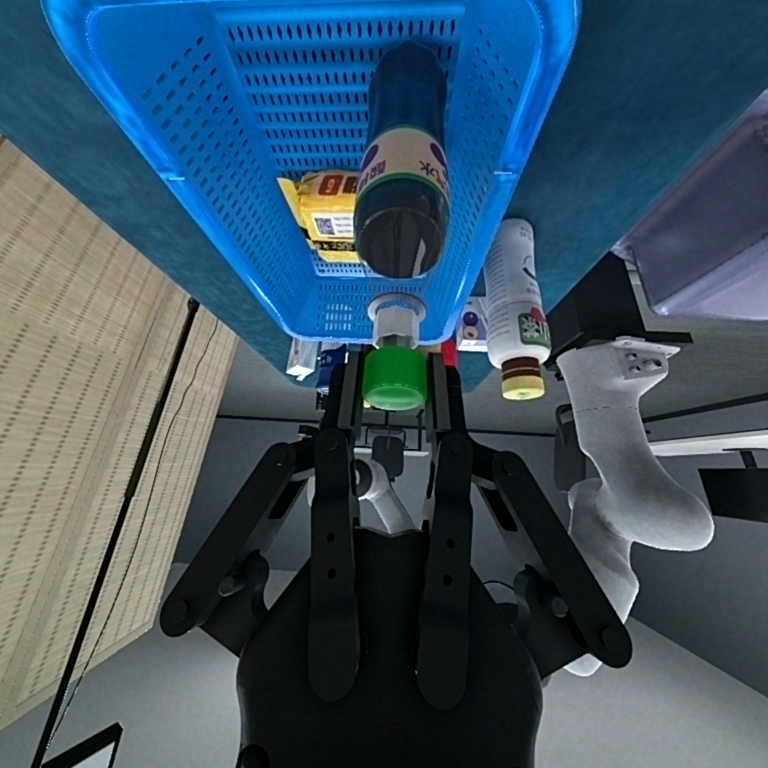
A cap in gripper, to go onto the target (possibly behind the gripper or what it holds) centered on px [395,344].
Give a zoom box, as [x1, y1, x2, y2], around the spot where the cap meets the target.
[310, 310, 460, 460]
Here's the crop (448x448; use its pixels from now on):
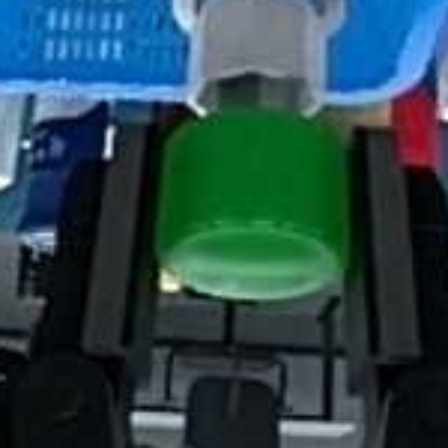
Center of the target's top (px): (254, 102)
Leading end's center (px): (254, 162)
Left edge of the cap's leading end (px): (163, 158)
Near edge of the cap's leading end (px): (257, 107)
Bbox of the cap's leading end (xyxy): [163, 107, 347, 206]
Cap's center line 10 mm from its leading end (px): (253, 214)
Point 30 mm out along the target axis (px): (246, 260)
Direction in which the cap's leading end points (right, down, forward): [0.05, -0.88, 0.47]
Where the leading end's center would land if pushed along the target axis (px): (258, 82)
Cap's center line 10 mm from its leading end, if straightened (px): (252, 218)
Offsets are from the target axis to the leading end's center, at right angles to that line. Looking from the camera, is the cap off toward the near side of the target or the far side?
Near side
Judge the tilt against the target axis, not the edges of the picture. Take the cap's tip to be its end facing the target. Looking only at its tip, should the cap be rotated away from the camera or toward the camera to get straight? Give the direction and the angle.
Toward the camera, 9°
